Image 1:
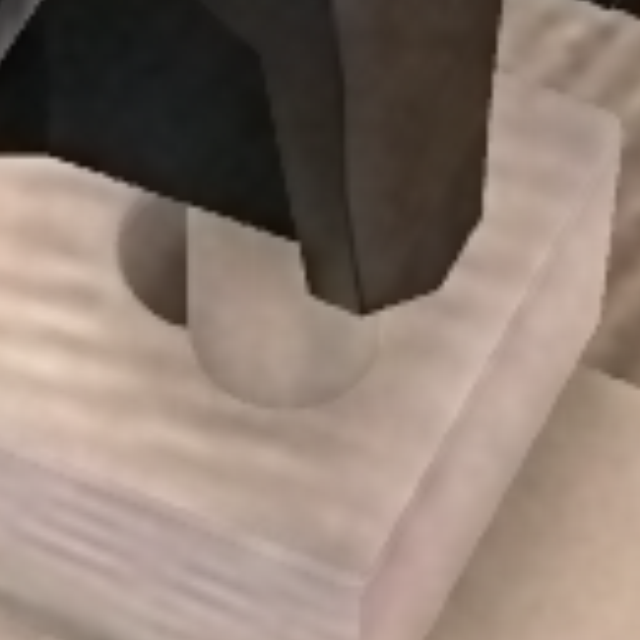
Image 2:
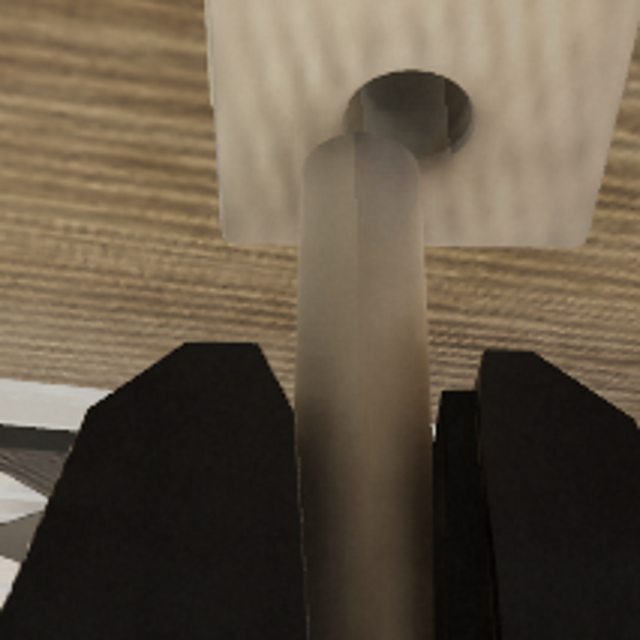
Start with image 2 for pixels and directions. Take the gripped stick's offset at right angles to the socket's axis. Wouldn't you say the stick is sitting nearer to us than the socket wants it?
No
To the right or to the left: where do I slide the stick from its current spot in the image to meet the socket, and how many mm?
To the right, 3.9 mm
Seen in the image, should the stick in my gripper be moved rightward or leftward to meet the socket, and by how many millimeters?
Rightward, 3.9 mm
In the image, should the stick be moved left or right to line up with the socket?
Right
